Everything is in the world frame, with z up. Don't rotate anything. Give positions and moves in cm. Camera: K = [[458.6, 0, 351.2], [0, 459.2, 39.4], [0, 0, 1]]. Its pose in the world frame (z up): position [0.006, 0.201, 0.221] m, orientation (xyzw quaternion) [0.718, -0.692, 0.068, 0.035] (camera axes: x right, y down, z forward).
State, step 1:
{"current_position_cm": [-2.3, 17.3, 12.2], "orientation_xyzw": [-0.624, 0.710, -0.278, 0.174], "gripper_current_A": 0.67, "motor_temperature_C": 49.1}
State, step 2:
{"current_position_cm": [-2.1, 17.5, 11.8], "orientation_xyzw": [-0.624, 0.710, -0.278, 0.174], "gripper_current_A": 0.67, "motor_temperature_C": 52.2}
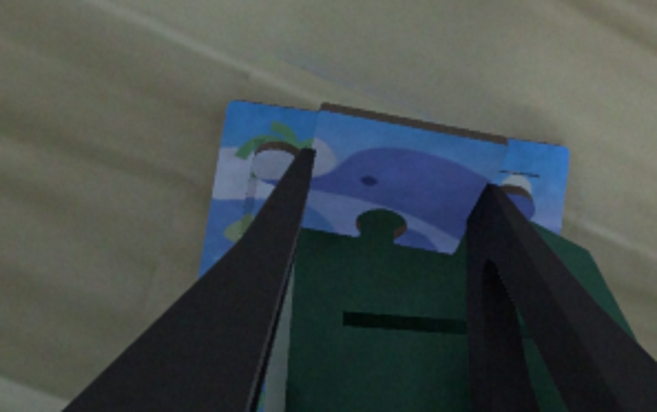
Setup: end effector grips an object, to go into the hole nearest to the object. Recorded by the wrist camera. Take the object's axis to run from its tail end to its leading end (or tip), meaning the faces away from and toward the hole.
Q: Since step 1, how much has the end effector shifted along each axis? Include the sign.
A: [0.2, 0.2, -0.4]

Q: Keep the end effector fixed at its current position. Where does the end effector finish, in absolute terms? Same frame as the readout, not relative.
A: [-2.1, 17.5, 11.8]

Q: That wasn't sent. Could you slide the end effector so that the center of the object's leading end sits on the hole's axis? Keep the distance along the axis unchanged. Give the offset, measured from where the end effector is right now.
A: [-1.1, -2.5, 1.2]

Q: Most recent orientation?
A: [-0.624, 0.710, -0.278, 0.174]
